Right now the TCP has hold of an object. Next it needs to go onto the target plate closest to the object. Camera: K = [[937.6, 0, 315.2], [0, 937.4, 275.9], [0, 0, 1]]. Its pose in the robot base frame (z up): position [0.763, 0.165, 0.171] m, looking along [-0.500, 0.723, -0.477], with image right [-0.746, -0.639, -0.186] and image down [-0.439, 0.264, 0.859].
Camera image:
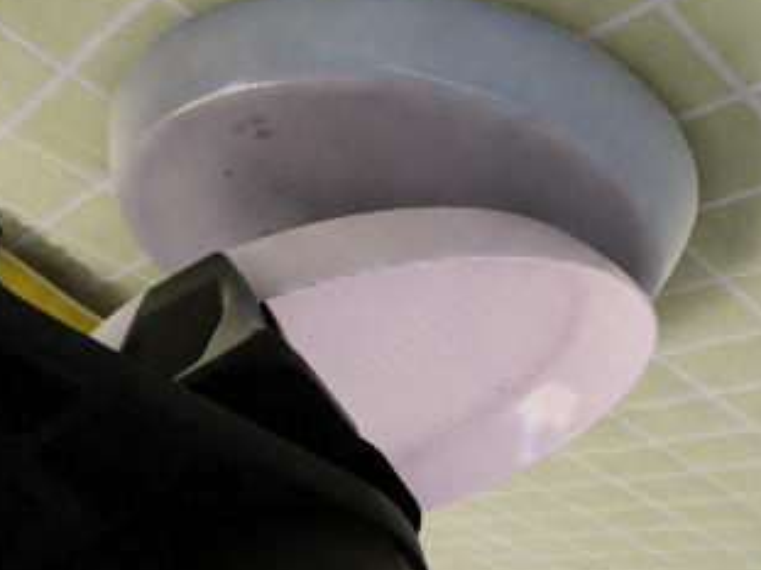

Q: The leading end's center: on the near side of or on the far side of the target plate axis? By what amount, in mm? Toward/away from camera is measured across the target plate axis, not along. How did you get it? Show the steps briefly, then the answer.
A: Leading end at (332, 374), target plate at (379, 260)
Gap along the axis ≈ 36.4 mm
Pushed straight on, it lands at (352, 272)
Its miss has a component of 17.1 px to the far side
Scale that way ≈ 1.56 px/mm
Offset = 17.1 / 1.56 = 11.0 mm
Answer: 11.0 mm to the far side
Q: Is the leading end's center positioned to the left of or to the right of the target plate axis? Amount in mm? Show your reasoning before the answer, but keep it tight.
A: Leading end at (332, 374), target plate at (379, 260)
Gap along the axis ≈ 36.4 mm
Pushed straight on, it lands at (352, 272)
Its miss has a component of 24.4 px left
Scale that way ≈ 3.15 px/mm
Offset = 24.4 / 3.15 = 7.7 mm
Answer: 7.7 mm left
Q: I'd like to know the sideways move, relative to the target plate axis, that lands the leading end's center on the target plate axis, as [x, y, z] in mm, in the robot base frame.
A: [0.6, -13.4, 0.0]
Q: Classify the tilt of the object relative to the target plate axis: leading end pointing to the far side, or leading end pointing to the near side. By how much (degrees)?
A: 5° to the far side
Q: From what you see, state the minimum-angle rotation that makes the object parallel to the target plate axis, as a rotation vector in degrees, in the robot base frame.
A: [-19, 16, 0]
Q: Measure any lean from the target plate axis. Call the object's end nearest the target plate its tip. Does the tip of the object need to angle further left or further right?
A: Further right
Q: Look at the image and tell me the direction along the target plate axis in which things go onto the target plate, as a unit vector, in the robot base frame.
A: [0.00, 0.00, -1.00]
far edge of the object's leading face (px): (323, 475)
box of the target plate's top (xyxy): [119, 80, 662, 373]
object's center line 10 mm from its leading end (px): (340, 404)
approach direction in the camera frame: [0.19, -0.86, 0.48]
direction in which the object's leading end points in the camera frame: [-0.24, -0.82, 0.52]
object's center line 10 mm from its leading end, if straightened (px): (326, 405)
